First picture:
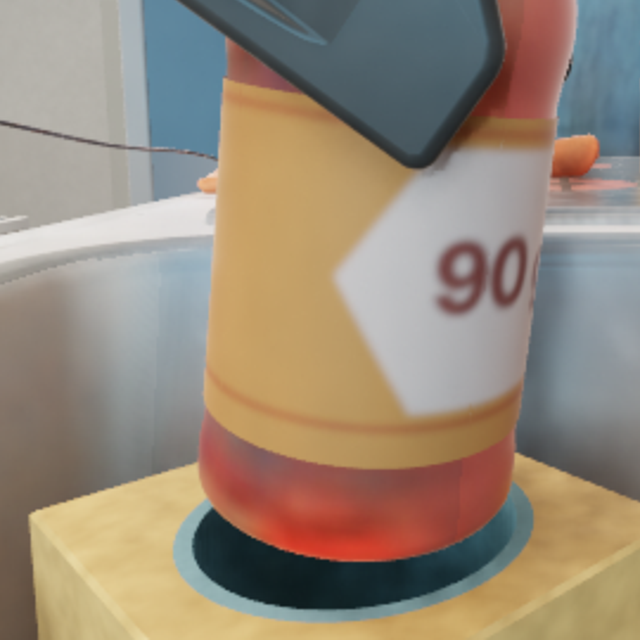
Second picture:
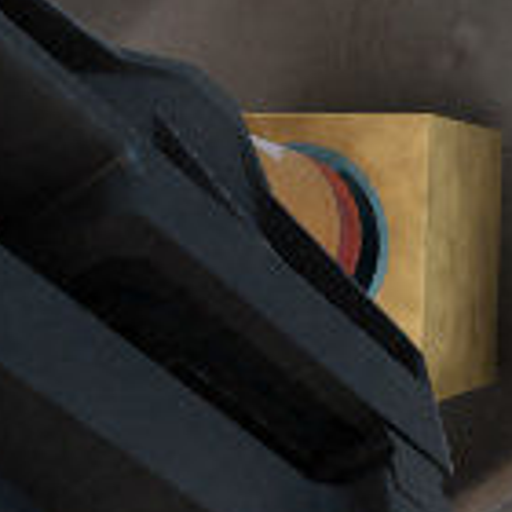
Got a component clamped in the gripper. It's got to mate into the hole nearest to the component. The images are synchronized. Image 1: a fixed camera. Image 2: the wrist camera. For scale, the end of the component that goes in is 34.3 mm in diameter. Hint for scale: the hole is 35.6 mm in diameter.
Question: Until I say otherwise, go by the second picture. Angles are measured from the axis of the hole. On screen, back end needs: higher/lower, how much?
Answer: Lower, 8°
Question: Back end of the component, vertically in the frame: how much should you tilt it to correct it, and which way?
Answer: 8°, down
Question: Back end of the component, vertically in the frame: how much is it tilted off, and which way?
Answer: 8°, up
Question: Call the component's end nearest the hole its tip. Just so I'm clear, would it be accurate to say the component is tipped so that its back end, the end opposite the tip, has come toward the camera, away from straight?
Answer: No
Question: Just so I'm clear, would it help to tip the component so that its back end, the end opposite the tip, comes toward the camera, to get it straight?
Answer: Yes
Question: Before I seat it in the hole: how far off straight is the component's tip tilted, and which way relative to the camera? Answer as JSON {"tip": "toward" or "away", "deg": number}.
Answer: {"tip": "toward", "deg": 3}
